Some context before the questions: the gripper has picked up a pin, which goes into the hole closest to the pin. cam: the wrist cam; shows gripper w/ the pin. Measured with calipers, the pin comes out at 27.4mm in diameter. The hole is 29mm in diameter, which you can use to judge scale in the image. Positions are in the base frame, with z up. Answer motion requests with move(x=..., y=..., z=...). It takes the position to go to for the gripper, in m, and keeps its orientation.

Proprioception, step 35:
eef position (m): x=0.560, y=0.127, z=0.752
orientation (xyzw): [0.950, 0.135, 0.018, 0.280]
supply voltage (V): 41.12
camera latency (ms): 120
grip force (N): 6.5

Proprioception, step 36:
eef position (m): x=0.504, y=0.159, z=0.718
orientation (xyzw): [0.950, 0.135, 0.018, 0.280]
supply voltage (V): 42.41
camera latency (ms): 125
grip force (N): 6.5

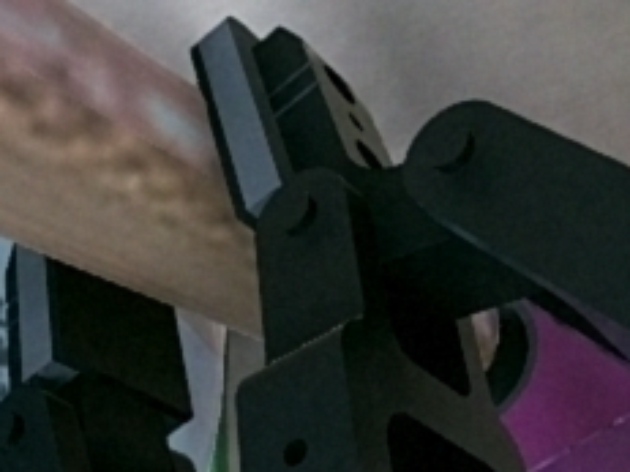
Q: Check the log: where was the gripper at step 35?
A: x=0.560, y=0.127, z=0.752

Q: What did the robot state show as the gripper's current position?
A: x=0.504, y=0.159, z=0.718
